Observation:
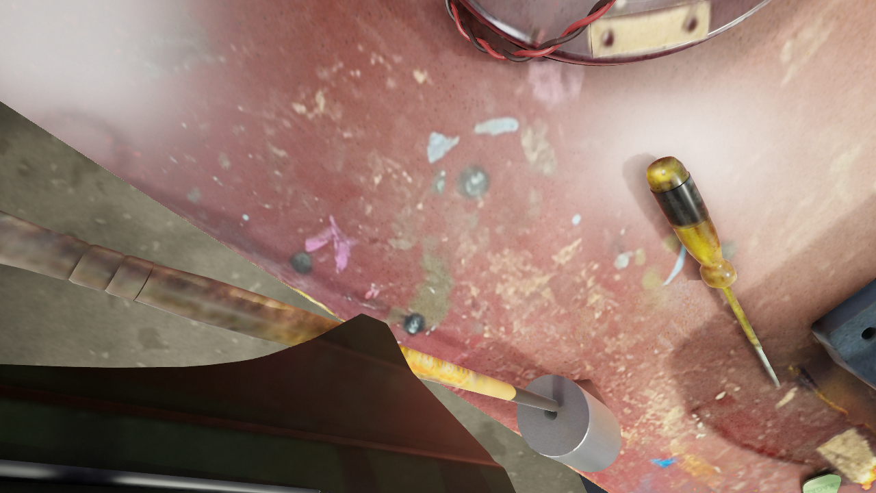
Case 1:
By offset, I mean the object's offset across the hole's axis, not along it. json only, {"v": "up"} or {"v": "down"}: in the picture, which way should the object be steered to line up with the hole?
{"v": "down"}
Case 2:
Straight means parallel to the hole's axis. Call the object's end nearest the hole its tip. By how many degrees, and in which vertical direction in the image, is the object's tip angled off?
6.9° up
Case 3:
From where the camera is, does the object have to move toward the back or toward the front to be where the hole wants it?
back
